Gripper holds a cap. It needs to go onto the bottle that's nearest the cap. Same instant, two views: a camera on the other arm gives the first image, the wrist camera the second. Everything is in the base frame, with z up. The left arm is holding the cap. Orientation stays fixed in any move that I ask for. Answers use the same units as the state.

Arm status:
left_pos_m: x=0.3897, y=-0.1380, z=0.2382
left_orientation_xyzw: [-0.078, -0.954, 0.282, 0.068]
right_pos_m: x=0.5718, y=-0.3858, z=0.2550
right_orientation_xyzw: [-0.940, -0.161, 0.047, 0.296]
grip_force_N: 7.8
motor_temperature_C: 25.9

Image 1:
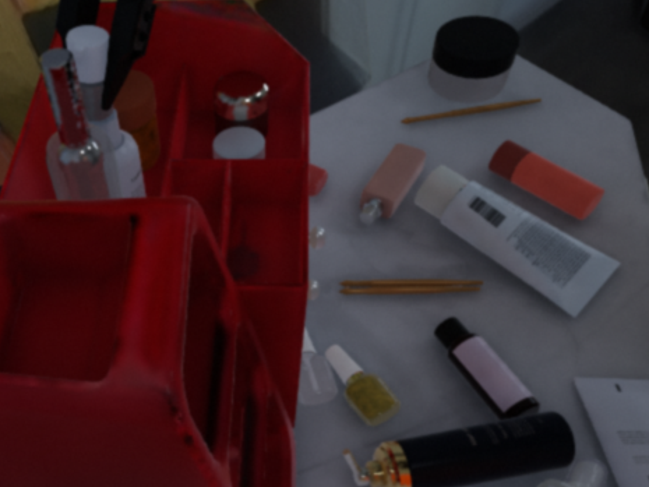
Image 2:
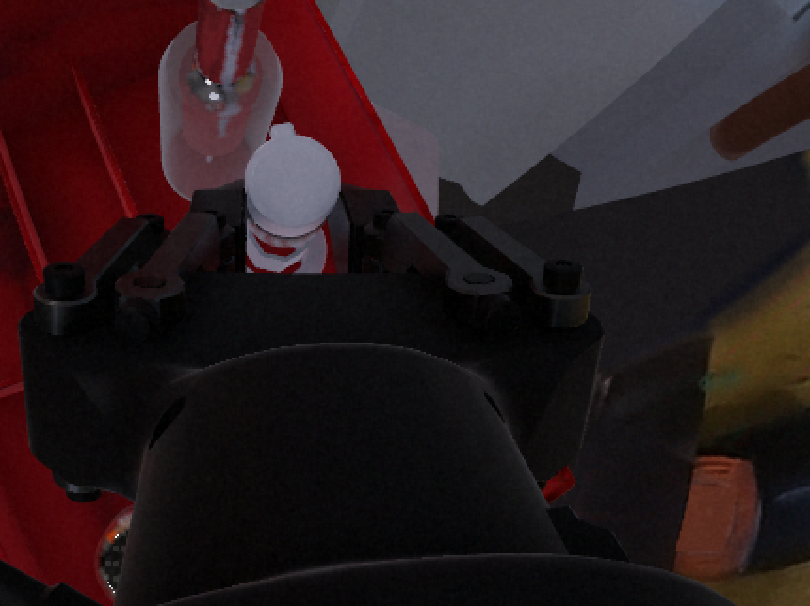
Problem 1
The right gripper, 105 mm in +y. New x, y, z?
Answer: x=0.5718, y=-0.2808, z=0.2550
